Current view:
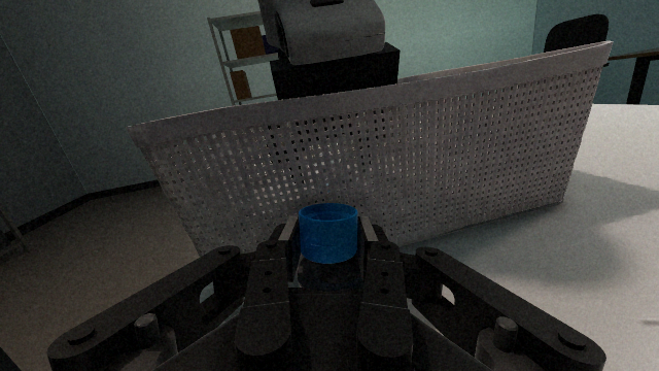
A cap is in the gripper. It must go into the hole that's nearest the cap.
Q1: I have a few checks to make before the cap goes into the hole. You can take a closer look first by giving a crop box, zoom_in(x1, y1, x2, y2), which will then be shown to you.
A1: zoom_in(280, 200, 410, 330)
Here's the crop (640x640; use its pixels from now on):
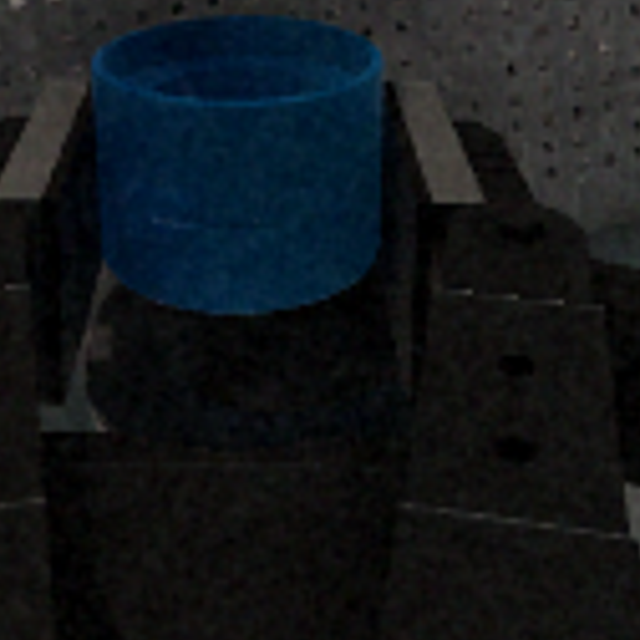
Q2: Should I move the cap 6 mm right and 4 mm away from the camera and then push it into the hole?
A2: No. Swing the cap's back end 9° left and 9° towards the camera, pivoting on its leading end. Then make that move, and push it straight in.
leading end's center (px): (242, 250)
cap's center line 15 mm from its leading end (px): (240, 131)
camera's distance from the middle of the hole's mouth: 16.5 cm
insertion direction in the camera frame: [0.17, 0.92, 0.35]
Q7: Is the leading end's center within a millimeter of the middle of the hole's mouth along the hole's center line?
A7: no
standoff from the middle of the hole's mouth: 13 mm
